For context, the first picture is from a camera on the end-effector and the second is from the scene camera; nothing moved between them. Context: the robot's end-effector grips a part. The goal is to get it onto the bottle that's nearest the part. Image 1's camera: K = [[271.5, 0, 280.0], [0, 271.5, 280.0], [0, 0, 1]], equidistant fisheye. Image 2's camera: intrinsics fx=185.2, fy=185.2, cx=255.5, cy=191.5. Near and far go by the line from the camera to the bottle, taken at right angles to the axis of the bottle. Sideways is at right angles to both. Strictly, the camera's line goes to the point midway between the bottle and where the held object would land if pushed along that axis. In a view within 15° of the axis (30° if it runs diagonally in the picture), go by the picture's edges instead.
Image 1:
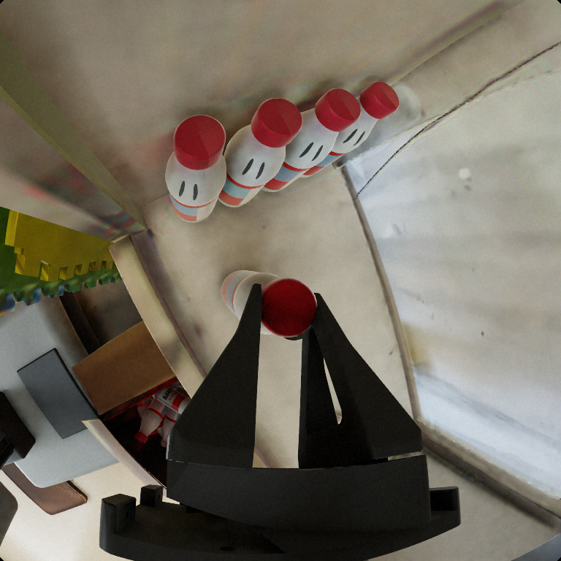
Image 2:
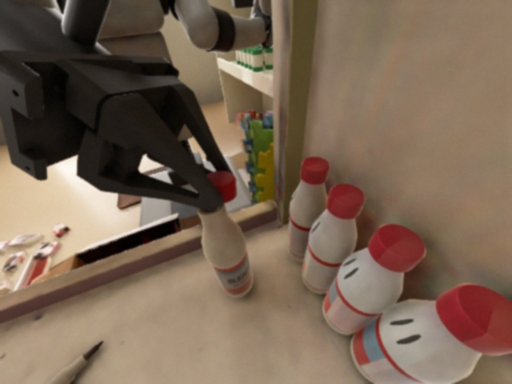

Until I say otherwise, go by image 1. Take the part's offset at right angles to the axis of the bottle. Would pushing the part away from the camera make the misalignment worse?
No
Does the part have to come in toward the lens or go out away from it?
out
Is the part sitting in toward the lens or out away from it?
in
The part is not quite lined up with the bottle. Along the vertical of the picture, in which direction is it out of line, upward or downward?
Upward
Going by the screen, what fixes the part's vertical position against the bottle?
Bring it lower
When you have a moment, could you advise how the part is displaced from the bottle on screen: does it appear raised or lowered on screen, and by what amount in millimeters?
Raised, 3 mm
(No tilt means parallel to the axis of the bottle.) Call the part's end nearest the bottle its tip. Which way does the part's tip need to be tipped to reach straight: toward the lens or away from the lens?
Toward the lens, by 10°.
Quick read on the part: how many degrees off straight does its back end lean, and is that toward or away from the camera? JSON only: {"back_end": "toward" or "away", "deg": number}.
{"back_end": "toward", "deg": 10}
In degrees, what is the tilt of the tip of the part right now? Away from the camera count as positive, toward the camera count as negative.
+10°
